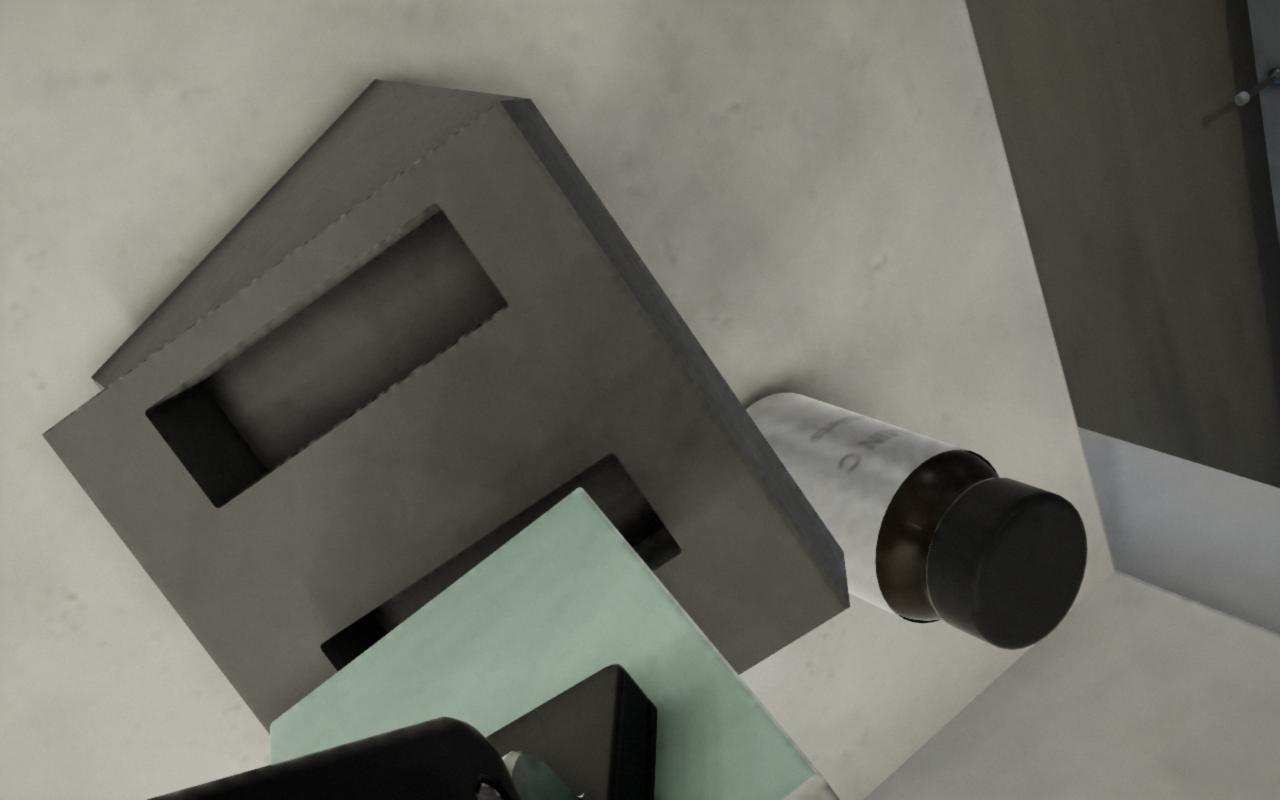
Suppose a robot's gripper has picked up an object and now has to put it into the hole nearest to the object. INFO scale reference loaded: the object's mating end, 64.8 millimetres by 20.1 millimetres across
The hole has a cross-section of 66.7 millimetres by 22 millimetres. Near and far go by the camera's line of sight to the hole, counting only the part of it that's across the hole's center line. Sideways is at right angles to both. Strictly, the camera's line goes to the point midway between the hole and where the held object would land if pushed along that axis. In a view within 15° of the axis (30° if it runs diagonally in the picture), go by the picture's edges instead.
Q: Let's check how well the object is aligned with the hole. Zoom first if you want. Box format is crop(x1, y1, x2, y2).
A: crop(290, 190, 900, 800)
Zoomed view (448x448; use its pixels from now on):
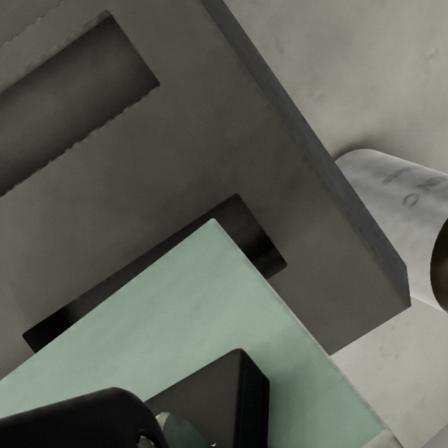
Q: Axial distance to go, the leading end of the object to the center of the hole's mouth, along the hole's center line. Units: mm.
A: 19.4 mm
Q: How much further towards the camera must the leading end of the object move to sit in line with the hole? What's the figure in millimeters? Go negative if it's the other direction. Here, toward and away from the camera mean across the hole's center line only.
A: 2.6
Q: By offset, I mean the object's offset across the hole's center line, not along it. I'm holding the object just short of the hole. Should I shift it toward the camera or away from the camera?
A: I should shift it toward the camera.
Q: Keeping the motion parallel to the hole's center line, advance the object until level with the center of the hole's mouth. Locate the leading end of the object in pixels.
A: (142, 306)
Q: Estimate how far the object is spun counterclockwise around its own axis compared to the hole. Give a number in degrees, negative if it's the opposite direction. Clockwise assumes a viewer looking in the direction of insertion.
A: 1
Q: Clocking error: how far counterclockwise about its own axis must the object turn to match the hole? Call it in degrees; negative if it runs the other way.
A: -1
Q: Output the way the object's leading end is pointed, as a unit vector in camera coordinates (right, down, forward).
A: [-0.22, -0.17, 0.96]
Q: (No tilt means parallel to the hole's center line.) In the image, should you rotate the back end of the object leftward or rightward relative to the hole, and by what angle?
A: Leftward, 15°
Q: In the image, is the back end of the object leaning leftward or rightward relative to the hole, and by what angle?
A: Rightward, 15°
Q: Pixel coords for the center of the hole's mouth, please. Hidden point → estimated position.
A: (152, 300)
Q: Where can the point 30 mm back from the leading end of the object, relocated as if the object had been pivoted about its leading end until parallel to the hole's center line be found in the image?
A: (95, 389)
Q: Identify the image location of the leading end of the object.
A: (126, 335)
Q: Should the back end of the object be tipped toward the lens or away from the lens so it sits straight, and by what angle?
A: Away from the lens, 11°
